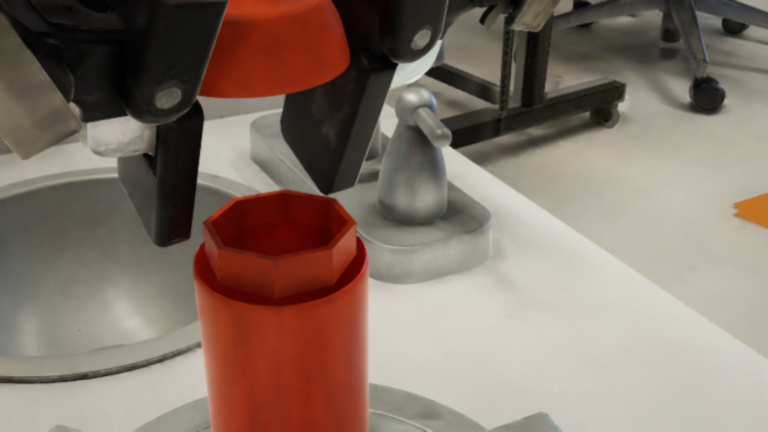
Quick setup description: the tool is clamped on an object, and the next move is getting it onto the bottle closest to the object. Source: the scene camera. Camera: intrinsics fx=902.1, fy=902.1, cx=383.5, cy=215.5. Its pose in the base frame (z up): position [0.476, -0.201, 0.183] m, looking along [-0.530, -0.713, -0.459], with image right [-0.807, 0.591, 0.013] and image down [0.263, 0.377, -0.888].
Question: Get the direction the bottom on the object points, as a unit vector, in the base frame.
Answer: [-0.03, 0.00, -1.00]
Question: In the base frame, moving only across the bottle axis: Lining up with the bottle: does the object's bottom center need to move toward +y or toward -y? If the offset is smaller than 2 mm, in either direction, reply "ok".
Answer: +y
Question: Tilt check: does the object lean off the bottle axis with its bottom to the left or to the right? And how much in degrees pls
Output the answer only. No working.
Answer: Right, 1°
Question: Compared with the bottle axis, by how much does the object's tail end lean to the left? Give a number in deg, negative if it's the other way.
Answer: 1
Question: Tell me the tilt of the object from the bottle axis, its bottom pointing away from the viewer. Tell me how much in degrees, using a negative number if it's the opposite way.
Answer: 1
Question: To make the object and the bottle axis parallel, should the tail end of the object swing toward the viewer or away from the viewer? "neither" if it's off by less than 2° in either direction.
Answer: neither
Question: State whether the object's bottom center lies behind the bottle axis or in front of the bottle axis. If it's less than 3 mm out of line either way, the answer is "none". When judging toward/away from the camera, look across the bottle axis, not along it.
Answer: Behind
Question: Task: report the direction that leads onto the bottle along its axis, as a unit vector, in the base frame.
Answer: [0.00, 0.00, -1.00]
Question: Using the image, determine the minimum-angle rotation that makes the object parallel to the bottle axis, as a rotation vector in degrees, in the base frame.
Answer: [0, -1, 0]
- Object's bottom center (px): (252, 64)
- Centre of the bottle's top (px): (279, 222)
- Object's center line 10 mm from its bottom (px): (248, 9)
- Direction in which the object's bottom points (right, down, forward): [0.01, 0.88, 0.48]
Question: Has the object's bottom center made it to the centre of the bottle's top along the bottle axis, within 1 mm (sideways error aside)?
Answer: No
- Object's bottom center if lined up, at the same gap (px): (272, 70)
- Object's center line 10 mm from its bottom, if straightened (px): (249, 9)
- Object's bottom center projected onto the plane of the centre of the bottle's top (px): (261, 213)
